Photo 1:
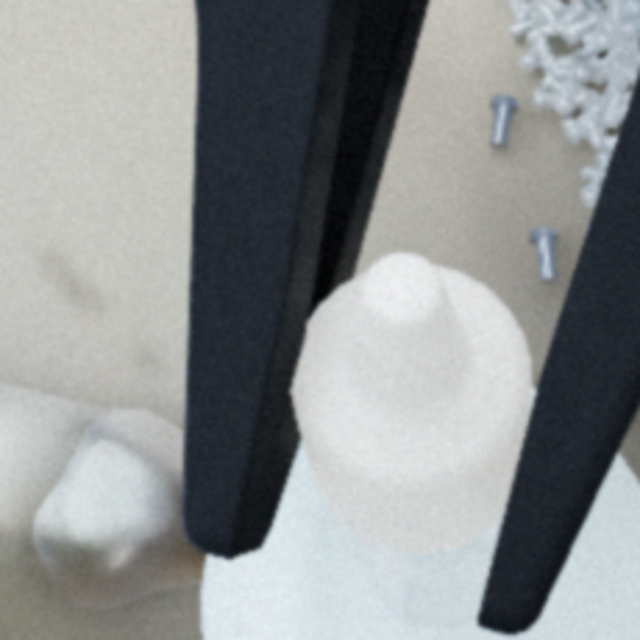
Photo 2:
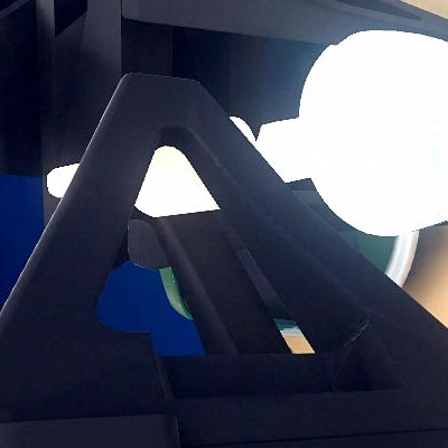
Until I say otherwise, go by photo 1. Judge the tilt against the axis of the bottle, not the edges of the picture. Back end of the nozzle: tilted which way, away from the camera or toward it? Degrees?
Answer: Toward the camera, 6°
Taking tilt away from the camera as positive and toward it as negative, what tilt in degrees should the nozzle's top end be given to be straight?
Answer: +6°
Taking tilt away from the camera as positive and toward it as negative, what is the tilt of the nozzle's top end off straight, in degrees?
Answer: -6°
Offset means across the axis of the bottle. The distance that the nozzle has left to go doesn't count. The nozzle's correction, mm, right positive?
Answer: 1 mm
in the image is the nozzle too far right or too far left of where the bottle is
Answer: too far left
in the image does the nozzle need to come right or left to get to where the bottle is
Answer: right
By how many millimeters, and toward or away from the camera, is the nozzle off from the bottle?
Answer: 2 mm away from the camera.
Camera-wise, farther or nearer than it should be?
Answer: Farther
